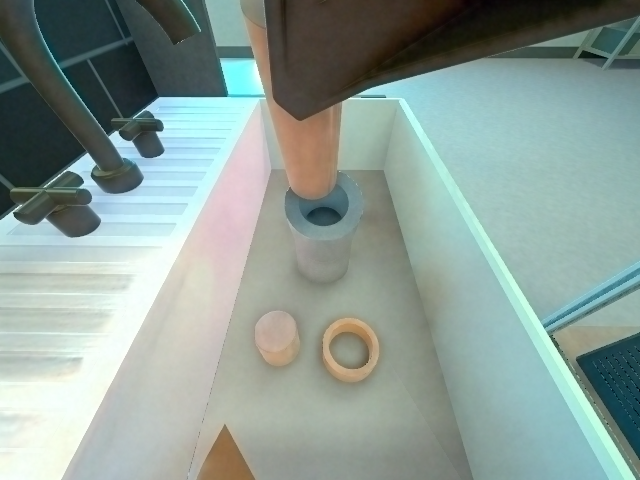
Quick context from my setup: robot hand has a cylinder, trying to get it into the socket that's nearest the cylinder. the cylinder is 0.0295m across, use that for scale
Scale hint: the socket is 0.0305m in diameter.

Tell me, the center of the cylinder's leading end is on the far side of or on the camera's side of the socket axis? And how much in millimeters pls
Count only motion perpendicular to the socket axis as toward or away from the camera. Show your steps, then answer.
Leading end at (312, 178), socket at (323, 202)
Gap along the axis ≈ 1.5 mm
Pushed straight in, it lands at (312, 179)
Its miss has a component of 23.8 px away from the camera
Scale that way ≈ 1.45 px/mm
Offset = 23.8 / 1.45 = 16.4 mm
Answer: 16.4 mm to the far side
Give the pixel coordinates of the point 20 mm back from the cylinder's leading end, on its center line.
(310, 158)
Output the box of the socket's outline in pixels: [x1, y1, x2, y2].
[298, 180, 348, 226]
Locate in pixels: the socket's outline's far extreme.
(322, 180)
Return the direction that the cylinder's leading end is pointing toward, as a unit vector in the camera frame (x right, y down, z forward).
[0.02, 0.29, 0.96]
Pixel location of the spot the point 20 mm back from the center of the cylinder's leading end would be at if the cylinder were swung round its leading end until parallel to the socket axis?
(311, 158)
